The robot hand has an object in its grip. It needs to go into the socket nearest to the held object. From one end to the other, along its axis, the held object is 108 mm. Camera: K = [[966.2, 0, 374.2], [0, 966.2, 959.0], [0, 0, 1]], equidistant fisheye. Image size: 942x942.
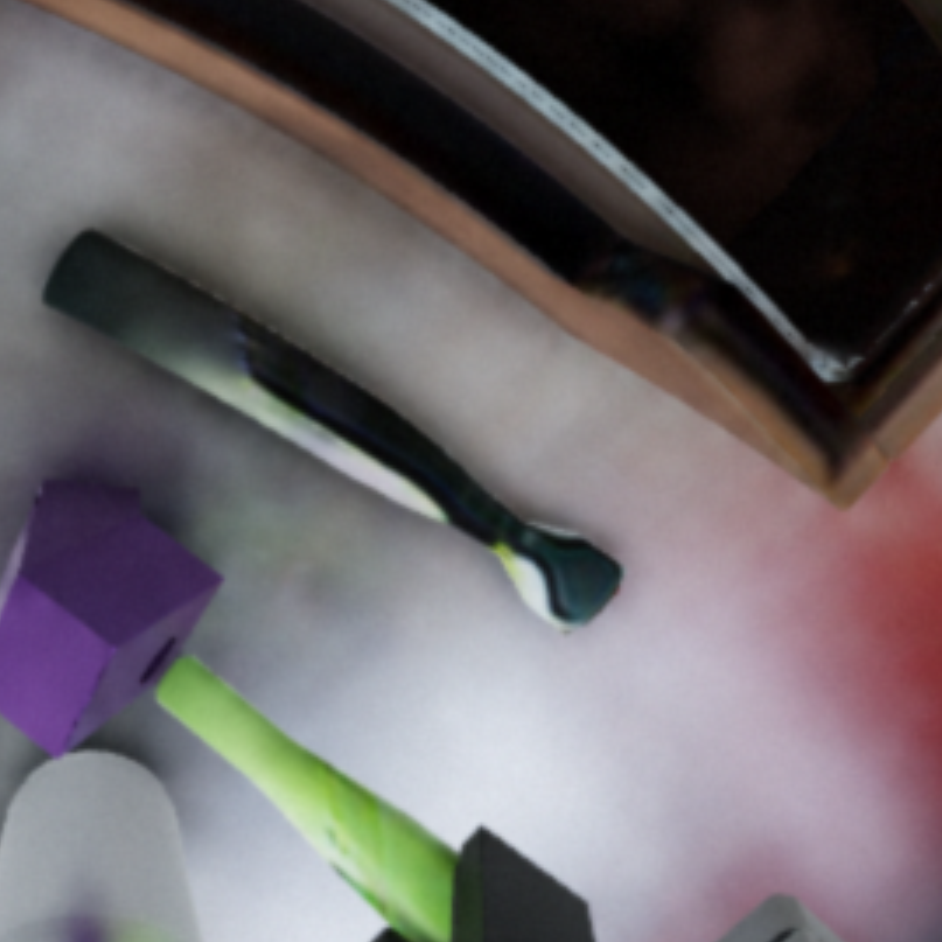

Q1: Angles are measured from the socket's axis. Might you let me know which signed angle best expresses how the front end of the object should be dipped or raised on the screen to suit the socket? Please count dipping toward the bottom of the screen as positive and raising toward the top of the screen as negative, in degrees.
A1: +2°
